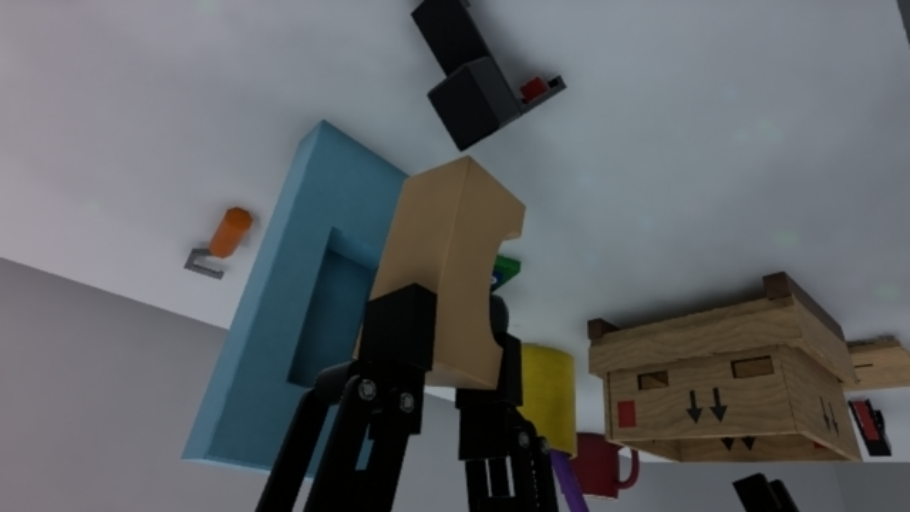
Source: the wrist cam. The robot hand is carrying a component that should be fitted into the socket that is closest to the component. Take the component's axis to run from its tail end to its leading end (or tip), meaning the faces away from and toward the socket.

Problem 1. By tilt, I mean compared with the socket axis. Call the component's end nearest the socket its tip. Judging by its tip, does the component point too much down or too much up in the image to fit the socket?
up
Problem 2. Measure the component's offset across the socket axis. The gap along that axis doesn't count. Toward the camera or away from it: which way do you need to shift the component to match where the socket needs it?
Toward
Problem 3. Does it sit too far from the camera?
Yes.
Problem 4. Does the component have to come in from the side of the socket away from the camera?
Yes
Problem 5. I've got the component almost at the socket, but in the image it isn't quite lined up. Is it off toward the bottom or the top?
top
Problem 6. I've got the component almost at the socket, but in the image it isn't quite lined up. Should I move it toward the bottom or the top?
bottom
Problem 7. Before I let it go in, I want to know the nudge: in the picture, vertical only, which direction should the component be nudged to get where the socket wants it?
Down
